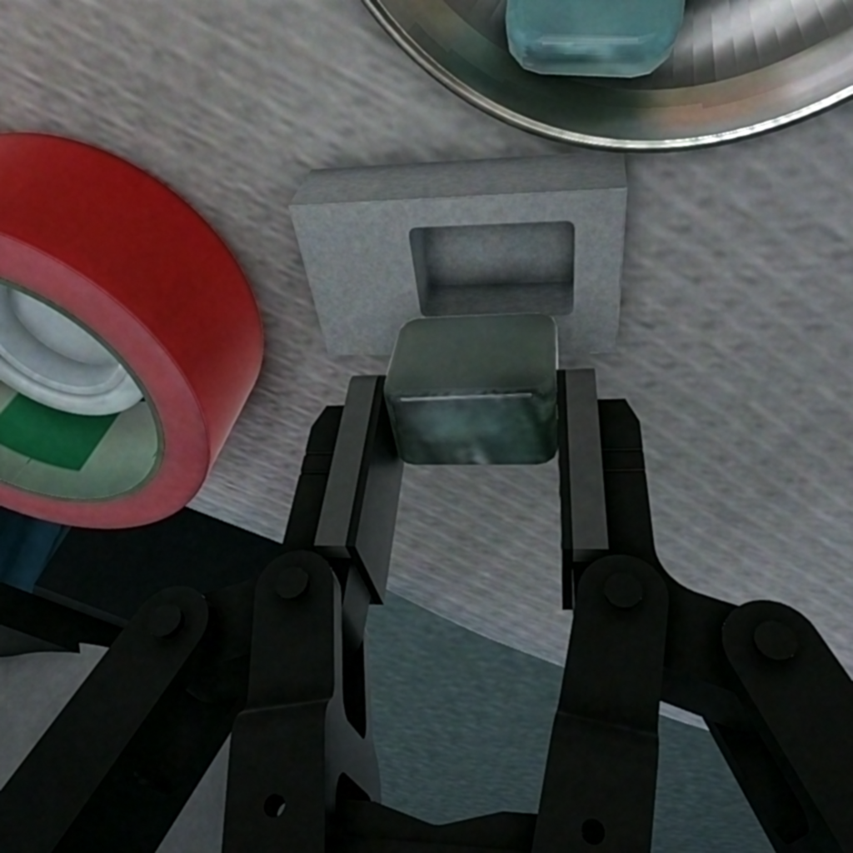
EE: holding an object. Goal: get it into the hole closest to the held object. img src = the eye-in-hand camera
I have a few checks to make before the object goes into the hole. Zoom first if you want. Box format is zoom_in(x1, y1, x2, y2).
zoom_in(290, 180, 610, 500)
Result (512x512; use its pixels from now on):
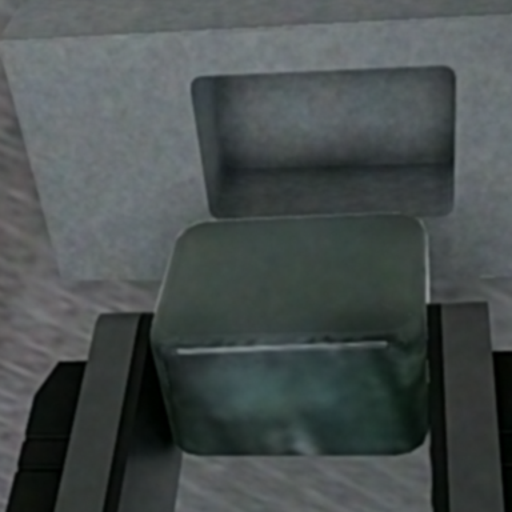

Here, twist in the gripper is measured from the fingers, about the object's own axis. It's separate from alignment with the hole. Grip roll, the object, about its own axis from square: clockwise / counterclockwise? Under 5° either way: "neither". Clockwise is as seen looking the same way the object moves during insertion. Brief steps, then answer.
Across its leading end, its midline runs from x=197, y=275 to x=420, y=267
Square in the fingers, that would run from x=197, y=274 to x=420, y=268
So it's rolled about 1° counterclockwise
So: neither

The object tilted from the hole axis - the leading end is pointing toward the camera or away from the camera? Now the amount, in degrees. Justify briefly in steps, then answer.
If it were straight, the object would be seen about 37° from end-on
It's seen about 37° from end-on
Its back end leans 37 - 37 = 0°
So: 0°

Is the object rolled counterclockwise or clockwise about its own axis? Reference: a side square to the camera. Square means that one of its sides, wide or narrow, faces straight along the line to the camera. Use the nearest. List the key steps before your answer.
Across its leading end, its midline runs from x=197, y=275 to x=420, y=267
Square to the camera, that would run from x=196, y=256 to x=418, y=286
So it's rolled about 12° counterclockwise
So: counterclockwise

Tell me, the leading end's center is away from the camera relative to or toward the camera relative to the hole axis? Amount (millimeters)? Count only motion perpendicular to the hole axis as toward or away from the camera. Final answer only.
2.2 mm away

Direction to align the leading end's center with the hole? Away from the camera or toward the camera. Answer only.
toward

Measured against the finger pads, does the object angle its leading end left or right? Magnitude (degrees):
1° right

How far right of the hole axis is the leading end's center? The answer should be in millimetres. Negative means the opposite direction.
0.3

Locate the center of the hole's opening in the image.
x=324, y=148

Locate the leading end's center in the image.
x=307, y=271

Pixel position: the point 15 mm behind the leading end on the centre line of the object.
x=296, y=346

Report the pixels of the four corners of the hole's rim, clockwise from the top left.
x=188, y=76, x=456, y=64, x=454, y=216, x=210, y=221

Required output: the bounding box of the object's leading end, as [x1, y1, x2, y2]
[186, 205, 422, 329]

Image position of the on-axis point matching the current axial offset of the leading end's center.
x=306, y=257
